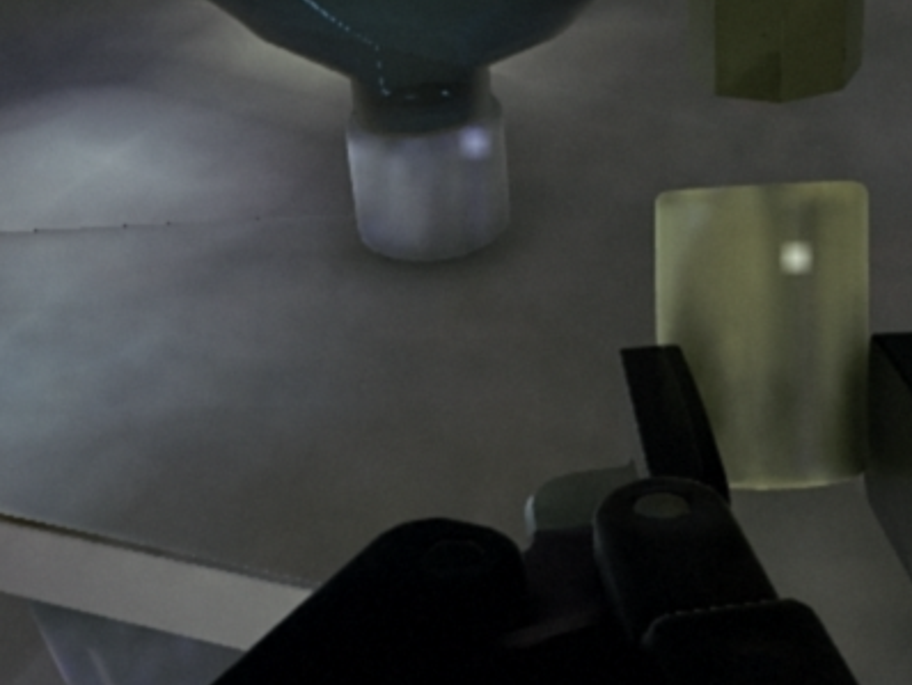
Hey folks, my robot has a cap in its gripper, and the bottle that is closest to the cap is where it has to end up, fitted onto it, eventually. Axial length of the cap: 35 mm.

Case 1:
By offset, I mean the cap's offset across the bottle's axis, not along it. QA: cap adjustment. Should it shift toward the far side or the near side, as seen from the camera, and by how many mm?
Far side, 11.9 mm
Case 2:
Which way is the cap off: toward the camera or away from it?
Toward the camera, 11.9 mm.
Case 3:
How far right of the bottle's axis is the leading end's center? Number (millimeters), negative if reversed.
-1.6
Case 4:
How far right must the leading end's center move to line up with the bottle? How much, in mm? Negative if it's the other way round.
1.6
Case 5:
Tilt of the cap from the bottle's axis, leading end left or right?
Left
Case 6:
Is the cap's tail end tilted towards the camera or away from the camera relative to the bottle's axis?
Towards
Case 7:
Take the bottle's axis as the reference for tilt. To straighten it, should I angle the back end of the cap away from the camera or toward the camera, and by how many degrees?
Away from the camera, 27 degrees
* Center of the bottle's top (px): (774, 70)
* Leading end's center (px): (759, 186)
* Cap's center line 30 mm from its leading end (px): (768, 435)
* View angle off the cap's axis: 89°
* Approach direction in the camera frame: [-0.09, -0.86, -0.50]
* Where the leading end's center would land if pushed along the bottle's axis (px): (760, 108)
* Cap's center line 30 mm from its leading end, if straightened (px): (757, 393)
